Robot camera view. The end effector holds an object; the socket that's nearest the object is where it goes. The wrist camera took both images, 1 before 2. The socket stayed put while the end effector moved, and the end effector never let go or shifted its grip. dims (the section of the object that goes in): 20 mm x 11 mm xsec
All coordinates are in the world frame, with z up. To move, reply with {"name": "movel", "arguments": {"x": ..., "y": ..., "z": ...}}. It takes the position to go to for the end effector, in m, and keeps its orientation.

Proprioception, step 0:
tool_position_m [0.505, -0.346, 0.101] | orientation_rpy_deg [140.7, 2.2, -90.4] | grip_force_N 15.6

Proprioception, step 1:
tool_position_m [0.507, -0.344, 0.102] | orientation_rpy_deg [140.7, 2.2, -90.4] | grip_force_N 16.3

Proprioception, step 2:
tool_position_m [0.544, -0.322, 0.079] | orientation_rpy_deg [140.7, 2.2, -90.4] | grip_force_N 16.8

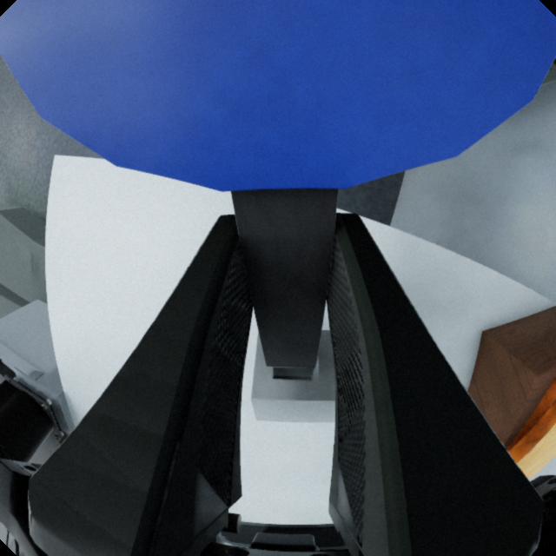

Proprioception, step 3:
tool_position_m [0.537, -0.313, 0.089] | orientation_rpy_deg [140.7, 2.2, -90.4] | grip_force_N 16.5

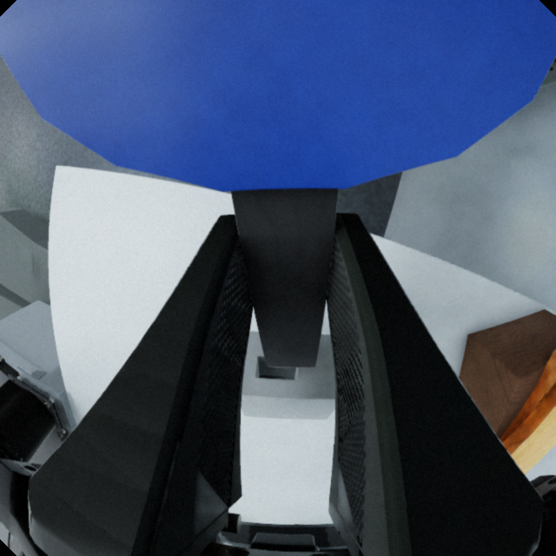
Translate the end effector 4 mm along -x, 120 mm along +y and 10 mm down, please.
{"name": "movel", "arguments": {"x": 0.533, "y": -0.193, "z": 0.079}}
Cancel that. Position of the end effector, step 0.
[0.505, -0.346, 0.101]
